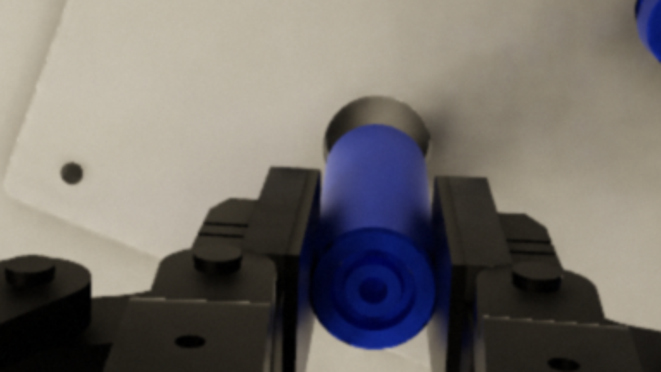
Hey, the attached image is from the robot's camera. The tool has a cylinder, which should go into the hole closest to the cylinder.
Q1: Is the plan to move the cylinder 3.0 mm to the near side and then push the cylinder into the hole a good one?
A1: Yes. It's already straight, so go ahead.
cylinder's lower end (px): [376, 172]
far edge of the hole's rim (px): [376, 200]
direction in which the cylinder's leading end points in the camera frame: [0.08, -0.23, 0.97]
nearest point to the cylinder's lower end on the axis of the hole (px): [377, 154]
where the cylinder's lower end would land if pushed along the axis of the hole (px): [376, 166]
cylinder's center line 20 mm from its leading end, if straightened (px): [375, 209]
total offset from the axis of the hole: 3.0 mm
